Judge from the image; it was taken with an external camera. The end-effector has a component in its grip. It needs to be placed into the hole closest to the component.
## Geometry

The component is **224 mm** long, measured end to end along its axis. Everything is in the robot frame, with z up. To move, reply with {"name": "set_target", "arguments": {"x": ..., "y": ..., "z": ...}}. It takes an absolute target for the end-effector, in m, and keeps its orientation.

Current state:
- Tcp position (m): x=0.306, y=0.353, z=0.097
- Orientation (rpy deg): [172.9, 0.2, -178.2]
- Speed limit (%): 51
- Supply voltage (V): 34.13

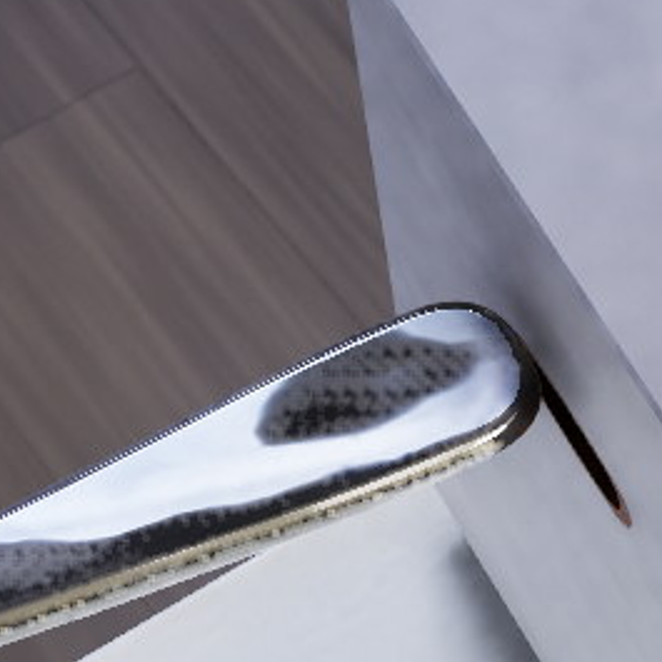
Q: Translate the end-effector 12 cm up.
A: {"name": "set_target", "arguments": {"x": 0.306, "y": 0.353, "z": 0.217}}
